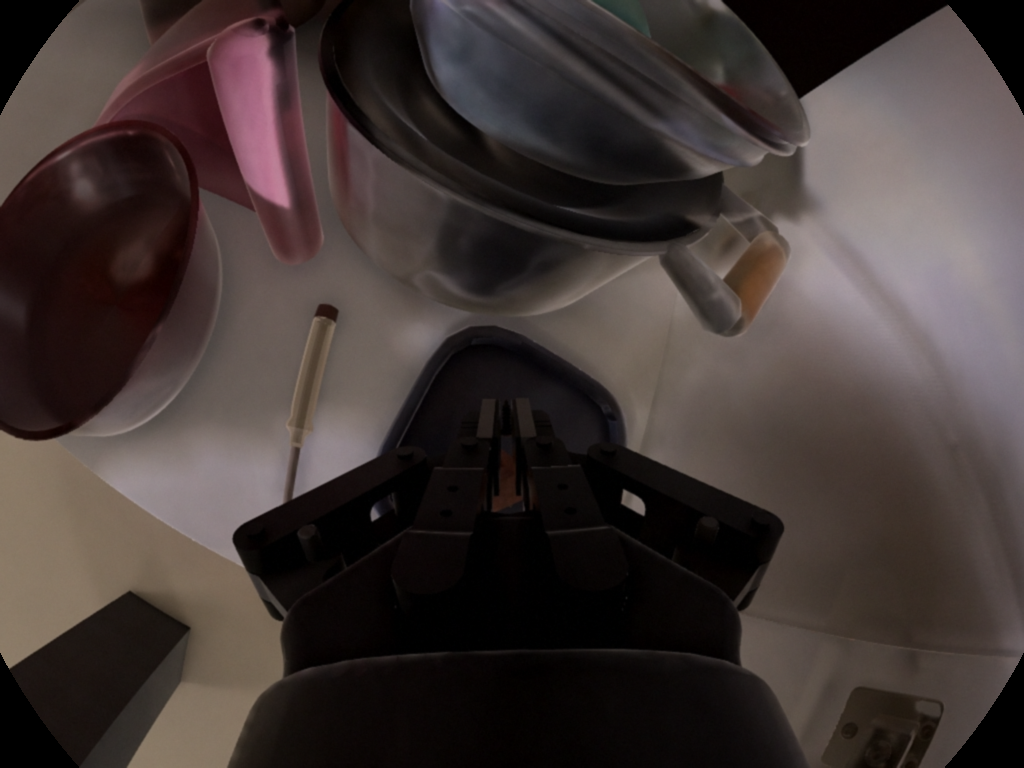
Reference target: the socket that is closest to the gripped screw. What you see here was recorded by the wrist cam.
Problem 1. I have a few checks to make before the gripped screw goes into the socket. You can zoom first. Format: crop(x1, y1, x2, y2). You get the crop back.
crop(450, 390, 560, 500)
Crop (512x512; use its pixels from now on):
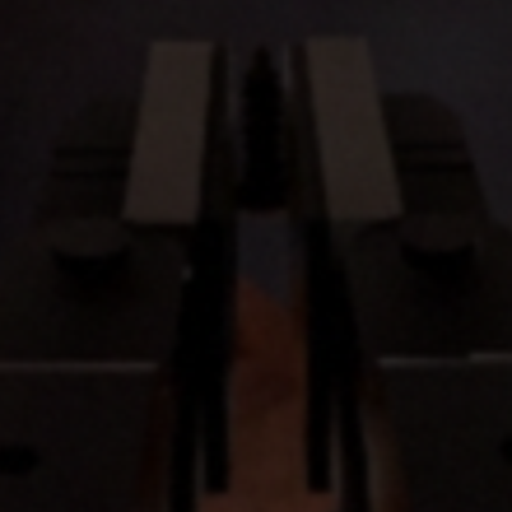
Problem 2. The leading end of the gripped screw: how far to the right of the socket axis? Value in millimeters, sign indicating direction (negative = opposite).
3
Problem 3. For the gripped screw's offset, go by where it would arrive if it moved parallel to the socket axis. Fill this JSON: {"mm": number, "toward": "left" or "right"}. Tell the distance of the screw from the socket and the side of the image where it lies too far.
{"mm": 3, "toward": "right"}
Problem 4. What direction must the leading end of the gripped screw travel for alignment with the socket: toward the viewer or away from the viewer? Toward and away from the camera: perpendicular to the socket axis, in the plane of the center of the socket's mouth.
Away
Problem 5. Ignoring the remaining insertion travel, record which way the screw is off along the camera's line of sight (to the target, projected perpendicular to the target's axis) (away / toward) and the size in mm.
Toward, 3 mm
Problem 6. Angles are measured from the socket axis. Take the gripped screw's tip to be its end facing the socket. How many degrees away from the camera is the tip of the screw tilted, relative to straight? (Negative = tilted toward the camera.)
-15°
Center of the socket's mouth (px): (229, 339)
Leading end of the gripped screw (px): (263, 209)
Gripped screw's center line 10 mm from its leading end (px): (262, 97)
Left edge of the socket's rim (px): (192, 339)
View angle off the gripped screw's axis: 74°
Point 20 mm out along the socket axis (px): (227, 151)
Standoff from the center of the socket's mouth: 16 mm
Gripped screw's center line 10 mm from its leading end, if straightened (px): (263, 108)
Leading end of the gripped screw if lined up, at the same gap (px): (227, 193)
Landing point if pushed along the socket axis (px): (264, 356)
